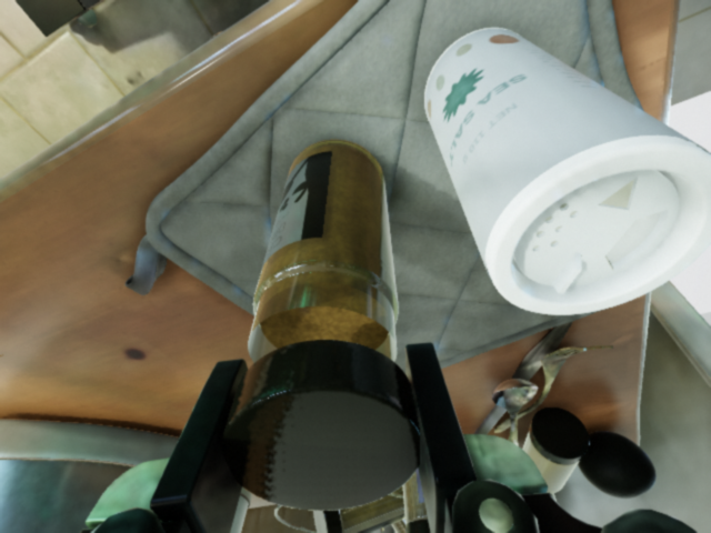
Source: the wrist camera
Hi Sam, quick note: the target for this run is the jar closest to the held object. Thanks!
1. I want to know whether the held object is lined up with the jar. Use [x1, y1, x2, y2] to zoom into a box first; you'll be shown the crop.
[230, 200, 500, 470]
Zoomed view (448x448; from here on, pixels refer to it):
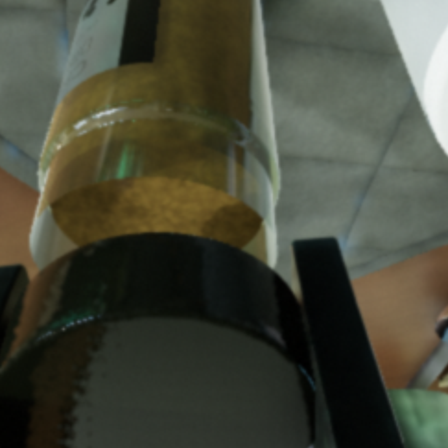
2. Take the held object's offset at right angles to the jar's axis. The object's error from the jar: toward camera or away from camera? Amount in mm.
Away from camera, 3.1 mm.
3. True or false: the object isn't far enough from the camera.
False
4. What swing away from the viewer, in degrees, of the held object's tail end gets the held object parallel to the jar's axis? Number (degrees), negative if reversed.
+13.6
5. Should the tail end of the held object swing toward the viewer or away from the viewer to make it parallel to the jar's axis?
away
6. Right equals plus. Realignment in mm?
-1.6 mm
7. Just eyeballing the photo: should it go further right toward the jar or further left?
It should go further left.
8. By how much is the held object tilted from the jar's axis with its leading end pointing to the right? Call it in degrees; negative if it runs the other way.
-0.8
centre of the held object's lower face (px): [159, 342]
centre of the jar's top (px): [158, 212]
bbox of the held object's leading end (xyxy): [9, 230, 305, 430]
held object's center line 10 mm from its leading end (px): [156, 404]
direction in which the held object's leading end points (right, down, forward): [-0.04, -0.50, 0.87]
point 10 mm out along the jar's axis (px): [154, 262]
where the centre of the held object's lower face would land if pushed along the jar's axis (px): [166, 223]
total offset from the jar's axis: 3.5 mm
